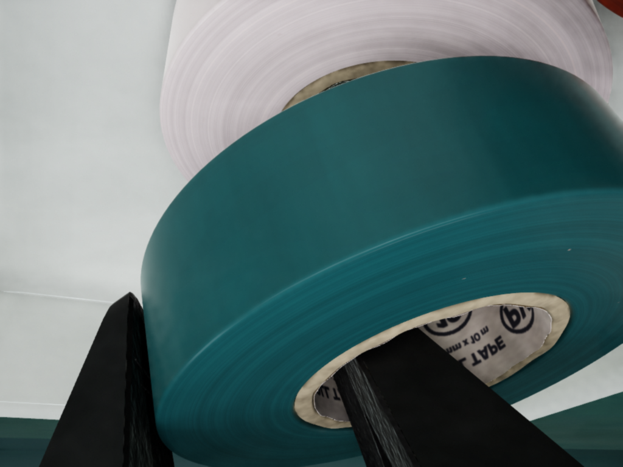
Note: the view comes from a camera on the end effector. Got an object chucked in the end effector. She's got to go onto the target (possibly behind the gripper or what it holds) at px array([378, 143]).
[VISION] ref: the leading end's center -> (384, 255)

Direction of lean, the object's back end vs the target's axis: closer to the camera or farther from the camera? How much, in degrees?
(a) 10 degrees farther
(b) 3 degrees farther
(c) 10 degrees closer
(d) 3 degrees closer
d
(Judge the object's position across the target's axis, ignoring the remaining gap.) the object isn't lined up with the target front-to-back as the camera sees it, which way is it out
forward, toward the camera
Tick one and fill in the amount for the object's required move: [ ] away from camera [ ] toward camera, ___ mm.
Away from camera, 4.0 mm
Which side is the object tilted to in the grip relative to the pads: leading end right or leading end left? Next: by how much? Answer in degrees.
right, 2 degrees
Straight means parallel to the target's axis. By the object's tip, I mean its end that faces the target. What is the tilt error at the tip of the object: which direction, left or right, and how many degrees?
Left, 15°
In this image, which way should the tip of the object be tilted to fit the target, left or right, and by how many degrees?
Right, 15 degrees
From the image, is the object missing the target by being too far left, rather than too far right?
Yes
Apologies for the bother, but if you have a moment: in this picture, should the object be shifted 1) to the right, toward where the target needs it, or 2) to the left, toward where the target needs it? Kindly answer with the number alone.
1
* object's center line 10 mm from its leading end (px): (408, 312)
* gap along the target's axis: 24.5 mm
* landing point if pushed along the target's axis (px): (373, 128)
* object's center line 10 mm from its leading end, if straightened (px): (390, 317)
